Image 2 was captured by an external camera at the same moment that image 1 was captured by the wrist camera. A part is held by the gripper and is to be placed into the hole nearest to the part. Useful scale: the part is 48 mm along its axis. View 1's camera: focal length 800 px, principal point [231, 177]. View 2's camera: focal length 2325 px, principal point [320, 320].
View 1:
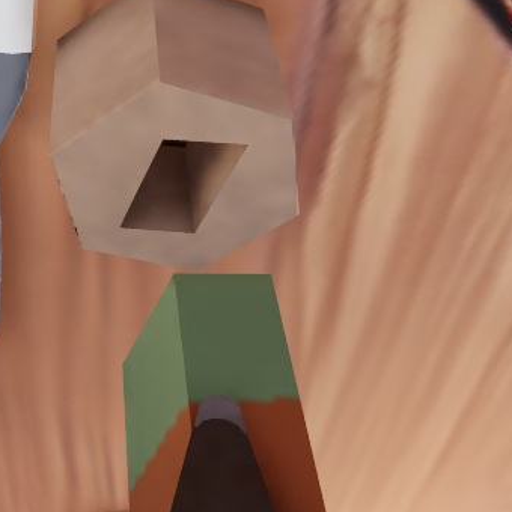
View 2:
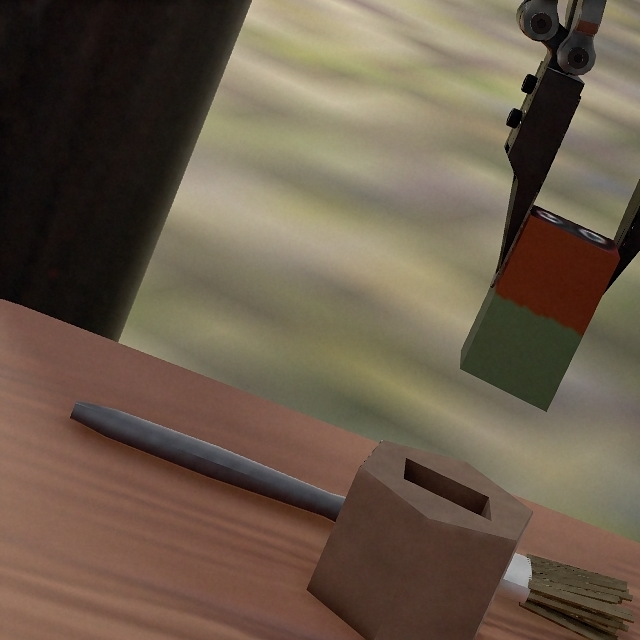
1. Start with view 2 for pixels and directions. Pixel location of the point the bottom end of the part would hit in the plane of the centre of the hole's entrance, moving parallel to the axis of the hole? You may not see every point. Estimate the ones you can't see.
[454, 490]

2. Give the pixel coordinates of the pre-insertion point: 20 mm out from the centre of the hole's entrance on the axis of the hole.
[475, 427]

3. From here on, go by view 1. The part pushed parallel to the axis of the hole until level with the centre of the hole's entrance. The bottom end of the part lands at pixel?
[179, 181]

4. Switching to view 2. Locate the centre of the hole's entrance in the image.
[448, 489]

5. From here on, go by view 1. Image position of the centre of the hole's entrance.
[181, 187]

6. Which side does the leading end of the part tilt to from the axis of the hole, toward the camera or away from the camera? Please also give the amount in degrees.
1° away

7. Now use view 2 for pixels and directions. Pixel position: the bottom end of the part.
[503, 380]

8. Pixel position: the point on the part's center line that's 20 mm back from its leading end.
[532, 317]

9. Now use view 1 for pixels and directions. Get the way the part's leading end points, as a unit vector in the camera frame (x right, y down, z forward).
[-0.13, -0.67, 0.73]

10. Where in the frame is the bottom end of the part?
[193, 320]

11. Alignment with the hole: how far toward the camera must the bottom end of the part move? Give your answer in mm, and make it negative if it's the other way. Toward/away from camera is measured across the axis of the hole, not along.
-2

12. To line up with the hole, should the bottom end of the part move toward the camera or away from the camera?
Away

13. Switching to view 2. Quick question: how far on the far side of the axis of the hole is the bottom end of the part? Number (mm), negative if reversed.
+1

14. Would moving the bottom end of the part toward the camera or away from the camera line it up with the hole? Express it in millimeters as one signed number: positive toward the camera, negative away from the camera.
+1
